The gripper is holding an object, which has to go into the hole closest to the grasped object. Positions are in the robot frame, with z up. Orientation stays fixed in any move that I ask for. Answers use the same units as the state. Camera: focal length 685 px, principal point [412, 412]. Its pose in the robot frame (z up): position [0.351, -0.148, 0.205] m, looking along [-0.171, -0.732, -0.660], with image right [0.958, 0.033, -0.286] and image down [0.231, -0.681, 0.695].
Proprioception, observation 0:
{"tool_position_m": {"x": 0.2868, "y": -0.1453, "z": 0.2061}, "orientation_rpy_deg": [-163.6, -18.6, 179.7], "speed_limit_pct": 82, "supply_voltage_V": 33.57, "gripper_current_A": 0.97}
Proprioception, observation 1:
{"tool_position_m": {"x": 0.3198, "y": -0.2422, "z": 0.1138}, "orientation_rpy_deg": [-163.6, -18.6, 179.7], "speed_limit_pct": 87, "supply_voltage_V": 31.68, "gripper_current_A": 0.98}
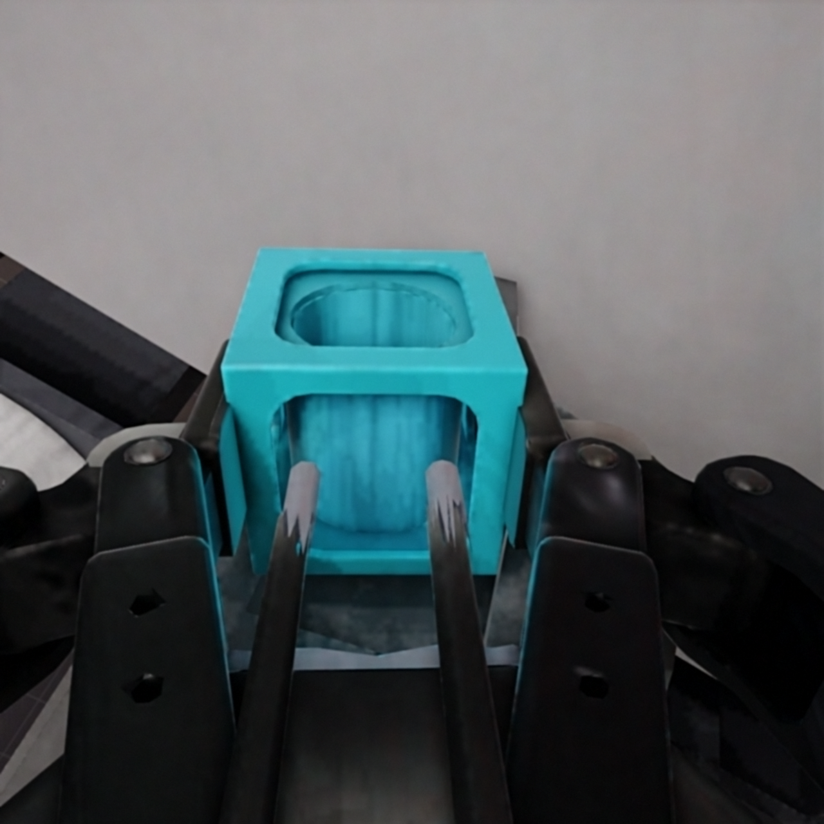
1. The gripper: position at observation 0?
{"x": 0.2868, "y": -0.1453, "z": 0.2061}
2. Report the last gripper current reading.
0.98 A
